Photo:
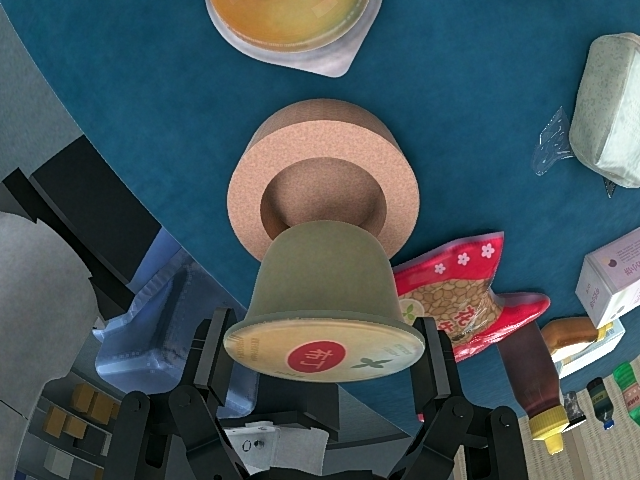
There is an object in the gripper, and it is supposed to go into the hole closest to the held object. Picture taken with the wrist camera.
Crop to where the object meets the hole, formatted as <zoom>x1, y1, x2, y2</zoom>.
<zoom>230, 120, 520, 410</zoom>
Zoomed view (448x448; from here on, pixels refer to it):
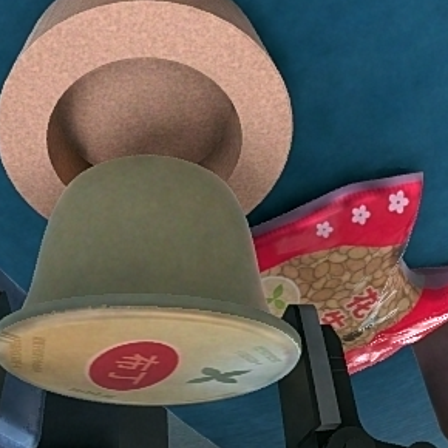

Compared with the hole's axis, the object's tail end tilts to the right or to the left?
Left

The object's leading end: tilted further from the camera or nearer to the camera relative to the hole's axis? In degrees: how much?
Nearer, 10°

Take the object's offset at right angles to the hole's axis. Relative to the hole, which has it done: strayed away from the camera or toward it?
away

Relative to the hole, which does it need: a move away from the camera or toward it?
toward
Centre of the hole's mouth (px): (144,147)
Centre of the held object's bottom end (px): (148,212)
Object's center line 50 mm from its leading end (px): (145,371)
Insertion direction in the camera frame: [0.00, -0.64, 0.77]
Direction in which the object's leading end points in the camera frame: [0.03, -0.77, 0.64]
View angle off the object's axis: 53°
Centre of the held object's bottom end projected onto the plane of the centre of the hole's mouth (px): (147,173)
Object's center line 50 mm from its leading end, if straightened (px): (151,357)
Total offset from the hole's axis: 1.07 cm
